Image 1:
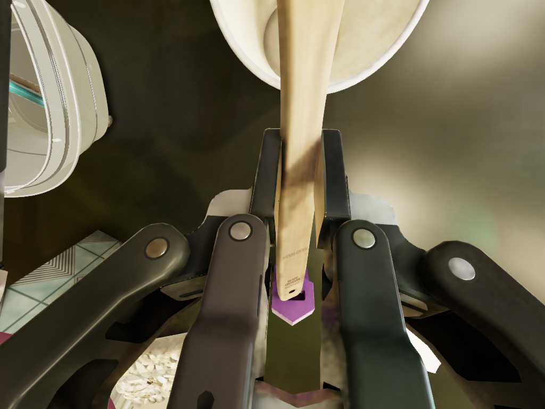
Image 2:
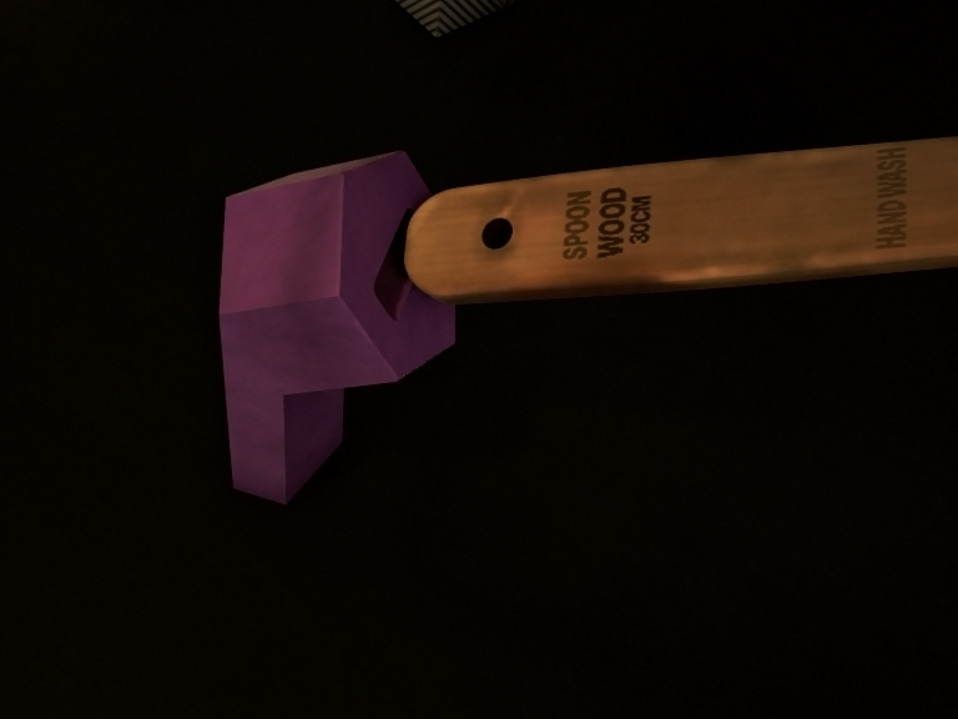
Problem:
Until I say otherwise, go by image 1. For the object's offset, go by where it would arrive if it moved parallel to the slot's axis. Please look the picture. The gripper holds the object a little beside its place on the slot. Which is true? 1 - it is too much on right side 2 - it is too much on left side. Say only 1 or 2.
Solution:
2
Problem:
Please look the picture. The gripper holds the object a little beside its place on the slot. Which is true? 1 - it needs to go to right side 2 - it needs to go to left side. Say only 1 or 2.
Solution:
1
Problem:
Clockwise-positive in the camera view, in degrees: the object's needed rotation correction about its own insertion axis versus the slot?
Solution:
25.3°
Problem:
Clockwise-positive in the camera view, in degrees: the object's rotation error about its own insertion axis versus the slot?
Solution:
-25.3°
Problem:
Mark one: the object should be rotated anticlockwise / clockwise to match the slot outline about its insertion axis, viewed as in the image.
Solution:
clockwise
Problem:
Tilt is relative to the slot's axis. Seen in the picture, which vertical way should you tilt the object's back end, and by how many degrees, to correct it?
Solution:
Down, 4.1°
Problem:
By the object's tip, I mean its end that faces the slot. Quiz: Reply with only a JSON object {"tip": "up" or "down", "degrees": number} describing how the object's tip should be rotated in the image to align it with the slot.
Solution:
{"tip": "up", "degrees": 4.1}
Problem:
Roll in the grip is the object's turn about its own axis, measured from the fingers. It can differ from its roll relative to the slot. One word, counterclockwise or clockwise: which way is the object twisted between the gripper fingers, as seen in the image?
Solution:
counterclockwise
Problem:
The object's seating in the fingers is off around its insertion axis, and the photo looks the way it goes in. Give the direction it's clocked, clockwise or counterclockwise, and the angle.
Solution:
counterclockwise, 28.5°
